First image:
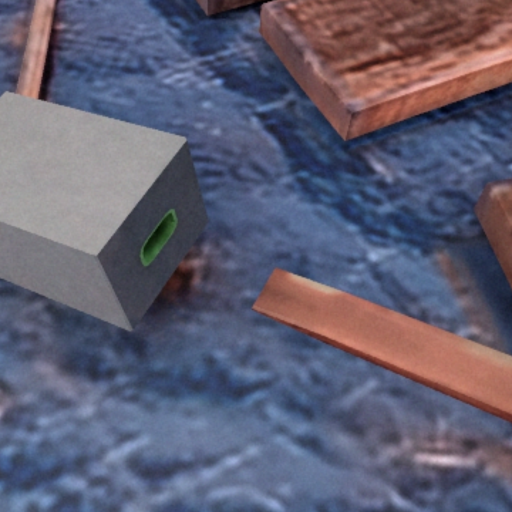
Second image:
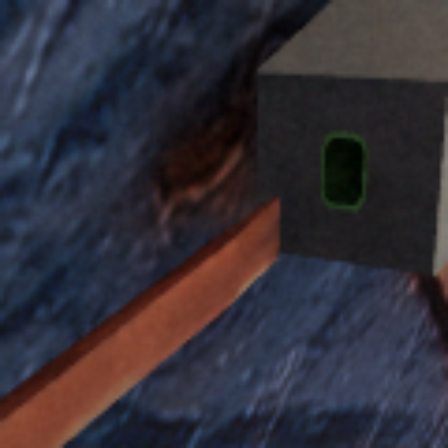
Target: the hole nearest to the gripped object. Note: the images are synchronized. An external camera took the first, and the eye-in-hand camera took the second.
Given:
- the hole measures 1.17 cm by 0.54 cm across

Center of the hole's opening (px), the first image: [159, 237]
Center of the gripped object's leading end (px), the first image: [263, 288]
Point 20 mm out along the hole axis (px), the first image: [243, 265]
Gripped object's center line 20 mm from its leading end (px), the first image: [363, 329]
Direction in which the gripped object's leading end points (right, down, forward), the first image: [-0.88, -0.37, 0.29]
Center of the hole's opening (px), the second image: [343, 171]
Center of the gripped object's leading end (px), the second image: [276, 228]
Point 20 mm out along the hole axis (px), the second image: [291, 229]
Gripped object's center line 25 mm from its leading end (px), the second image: [172, 307]
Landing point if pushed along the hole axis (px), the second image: [347, 151]
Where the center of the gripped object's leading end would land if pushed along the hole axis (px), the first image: [149, 248]
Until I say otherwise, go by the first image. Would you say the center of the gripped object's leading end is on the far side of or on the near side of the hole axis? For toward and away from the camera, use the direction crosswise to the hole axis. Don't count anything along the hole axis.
Near side
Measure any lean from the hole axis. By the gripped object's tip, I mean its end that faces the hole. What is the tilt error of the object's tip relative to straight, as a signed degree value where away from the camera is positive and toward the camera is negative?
-7°
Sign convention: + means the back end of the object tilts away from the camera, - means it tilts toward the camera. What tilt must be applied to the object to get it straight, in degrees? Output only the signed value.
-7
